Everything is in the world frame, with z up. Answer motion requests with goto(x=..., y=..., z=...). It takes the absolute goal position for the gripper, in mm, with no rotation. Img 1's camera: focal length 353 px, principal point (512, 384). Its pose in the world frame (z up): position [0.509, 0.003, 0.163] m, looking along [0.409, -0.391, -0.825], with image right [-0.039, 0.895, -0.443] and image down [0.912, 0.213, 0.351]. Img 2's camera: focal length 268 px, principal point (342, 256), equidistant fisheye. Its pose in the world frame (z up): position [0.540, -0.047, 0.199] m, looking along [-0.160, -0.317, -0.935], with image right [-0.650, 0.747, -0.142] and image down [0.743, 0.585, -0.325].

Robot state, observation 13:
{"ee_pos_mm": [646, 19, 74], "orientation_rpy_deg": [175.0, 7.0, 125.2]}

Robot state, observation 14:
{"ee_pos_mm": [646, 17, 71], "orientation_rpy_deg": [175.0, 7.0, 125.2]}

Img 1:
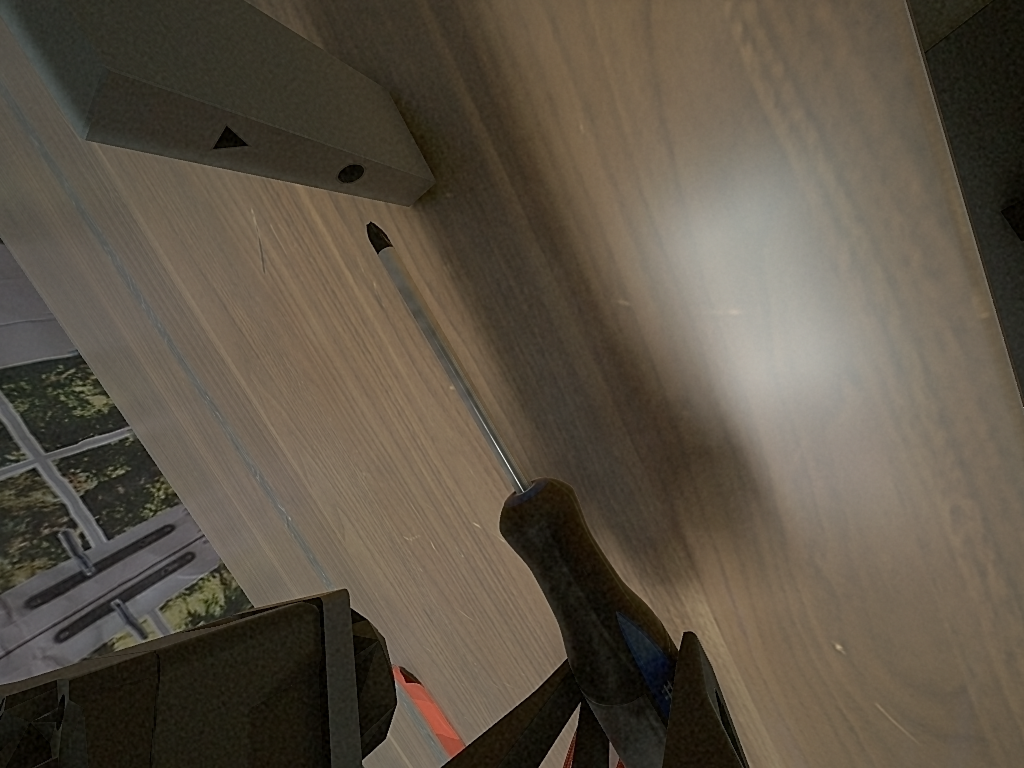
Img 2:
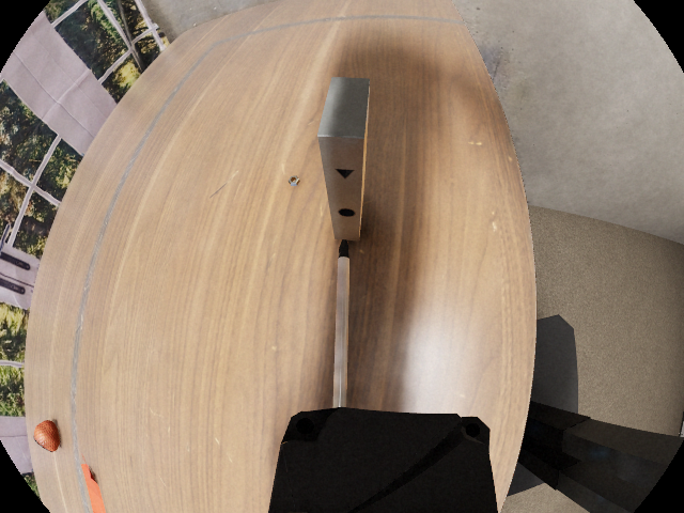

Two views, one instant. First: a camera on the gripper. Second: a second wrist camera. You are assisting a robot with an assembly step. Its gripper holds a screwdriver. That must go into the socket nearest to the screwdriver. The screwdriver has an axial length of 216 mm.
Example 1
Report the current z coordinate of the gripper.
71
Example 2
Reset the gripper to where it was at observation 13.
goto(x=646, y=19, z=74)
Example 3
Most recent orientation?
[175.0, 7.0, 125.2]
